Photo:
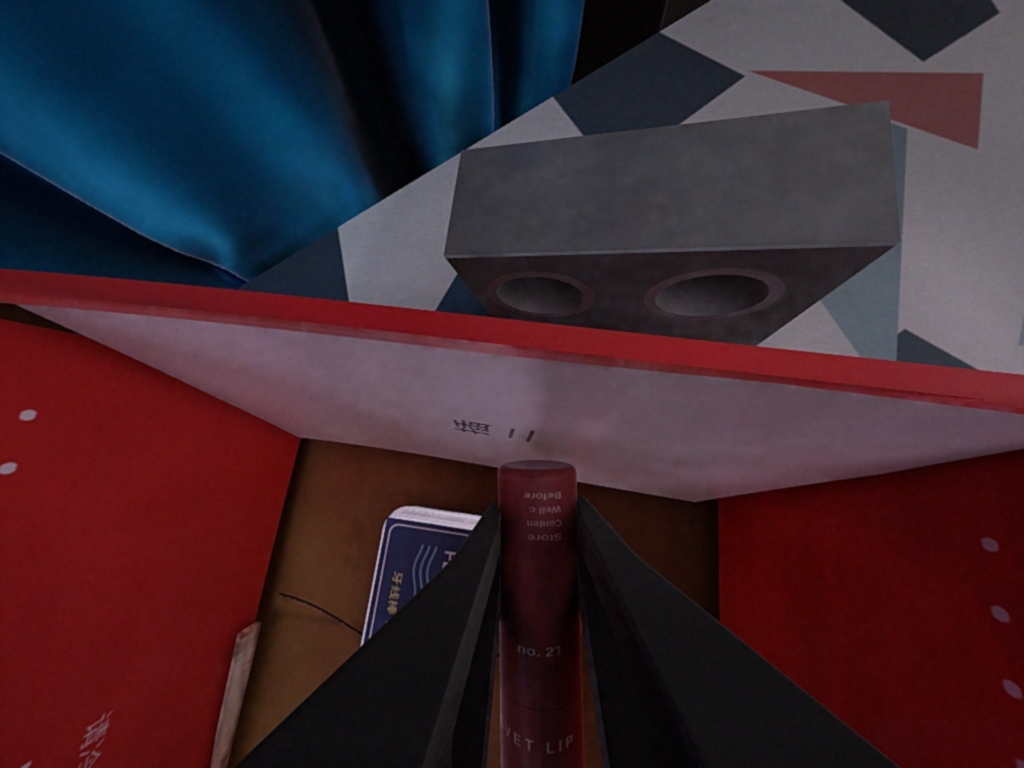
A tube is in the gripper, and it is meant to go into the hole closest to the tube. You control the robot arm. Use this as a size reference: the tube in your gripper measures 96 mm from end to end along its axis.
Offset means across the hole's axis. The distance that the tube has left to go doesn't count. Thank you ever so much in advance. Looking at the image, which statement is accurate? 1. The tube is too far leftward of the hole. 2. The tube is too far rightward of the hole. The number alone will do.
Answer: 2
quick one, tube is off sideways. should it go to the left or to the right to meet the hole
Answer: to the left
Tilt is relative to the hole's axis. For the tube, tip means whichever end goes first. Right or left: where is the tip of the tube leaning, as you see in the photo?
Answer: left
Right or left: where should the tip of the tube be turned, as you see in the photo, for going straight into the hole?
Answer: right
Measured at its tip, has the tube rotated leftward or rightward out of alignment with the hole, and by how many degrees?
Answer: Leftward, 7°
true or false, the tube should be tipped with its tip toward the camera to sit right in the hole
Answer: false
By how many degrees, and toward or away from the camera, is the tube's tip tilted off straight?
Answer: 6 degrees, toward the camera.
